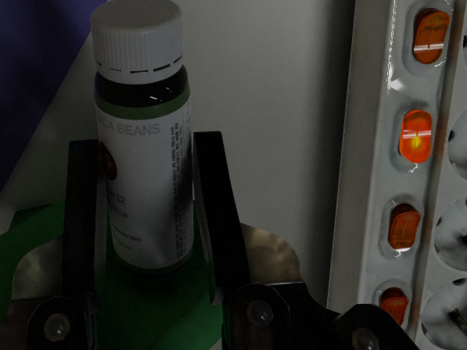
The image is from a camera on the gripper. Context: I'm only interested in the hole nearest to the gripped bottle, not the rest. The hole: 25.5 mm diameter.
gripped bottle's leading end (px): (154, 251)
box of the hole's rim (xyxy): [114, 224, 195, 293]
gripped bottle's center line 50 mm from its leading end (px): (143, 115)
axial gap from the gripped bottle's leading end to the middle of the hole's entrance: 4.7 mm
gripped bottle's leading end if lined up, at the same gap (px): (155, 246)
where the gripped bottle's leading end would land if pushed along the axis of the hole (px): (153, 261)
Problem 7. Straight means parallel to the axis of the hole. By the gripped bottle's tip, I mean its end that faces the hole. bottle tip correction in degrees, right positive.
-5
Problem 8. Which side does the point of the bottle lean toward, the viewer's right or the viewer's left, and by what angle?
The viewer's right, 5°
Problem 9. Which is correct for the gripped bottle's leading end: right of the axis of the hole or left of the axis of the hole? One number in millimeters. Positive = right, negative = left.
-0.2
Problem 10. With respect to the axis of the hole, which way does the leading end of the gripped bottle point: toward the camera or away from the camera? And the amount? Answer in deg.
toward, 2°
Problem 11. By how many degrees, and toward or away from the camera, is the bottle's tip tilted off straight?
2 degrees, toward the camera.
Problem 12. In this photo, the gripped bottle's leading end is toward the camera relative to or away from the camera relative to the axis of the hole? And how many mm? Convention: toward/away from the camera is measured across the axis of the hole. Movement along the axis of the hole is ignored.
toward, 1.8 mm
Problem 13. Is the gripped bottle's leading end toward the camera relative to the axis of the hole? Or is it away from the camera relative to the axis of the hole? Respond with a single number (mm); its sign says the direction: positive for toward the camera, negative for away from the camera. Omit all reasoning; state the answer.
1.8
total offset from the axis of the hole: 1.8 mm
